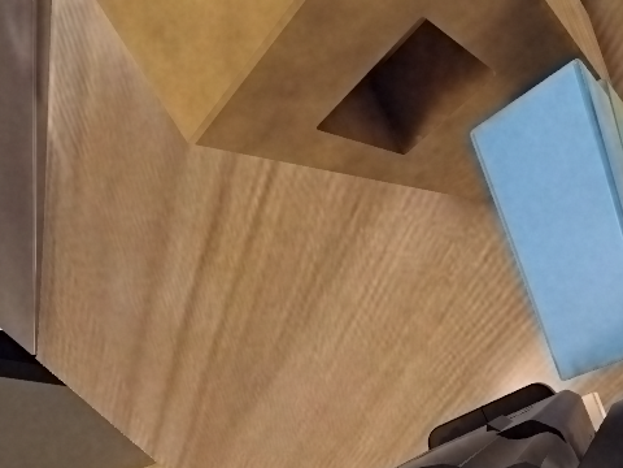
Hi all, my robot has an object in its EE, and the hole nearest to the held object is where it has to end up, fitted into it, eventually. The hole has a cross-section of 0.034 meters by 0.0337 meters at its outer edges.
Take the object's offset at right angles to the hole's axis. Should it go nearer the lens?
No

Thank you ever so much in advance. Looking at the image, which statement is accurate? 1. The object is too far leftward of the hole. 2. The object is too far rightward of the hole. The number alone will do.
1

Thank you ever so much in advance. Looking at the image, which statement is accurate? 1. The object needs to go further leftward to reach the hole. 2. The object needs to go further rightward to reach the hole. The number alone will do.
2

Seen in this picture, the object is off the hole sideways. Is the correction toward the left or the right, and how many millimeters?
Toward the right, 2.8 mm

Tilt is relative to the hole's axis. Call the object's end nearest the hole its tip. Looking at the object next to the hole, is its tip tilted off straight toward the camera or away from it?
Its tip is tilted off away from the camera.
